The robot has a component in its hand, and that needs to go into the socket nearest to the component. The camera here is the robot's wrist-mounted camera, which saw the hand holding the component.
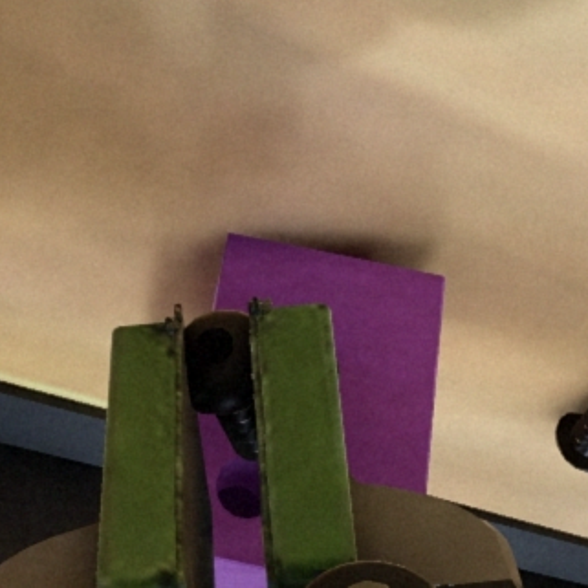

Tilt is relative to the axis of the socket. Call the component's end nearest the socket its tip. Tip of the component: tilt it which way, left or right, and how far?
20.7° to the left
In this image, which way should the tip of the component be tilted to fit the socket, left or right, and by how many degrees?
Left, 20.7 degrees
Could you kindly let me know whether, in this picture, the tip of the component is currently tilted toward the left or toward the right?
The tip is tilted toward the right.
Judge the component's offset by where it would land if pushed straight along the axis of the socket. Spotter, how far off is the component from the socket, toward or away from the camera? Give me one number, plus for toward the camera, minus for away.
+2.9 mm
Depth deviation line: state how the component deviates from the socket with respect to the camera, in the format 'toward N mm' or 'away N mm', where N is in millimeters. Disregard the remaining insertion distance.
toward 2.9 mm
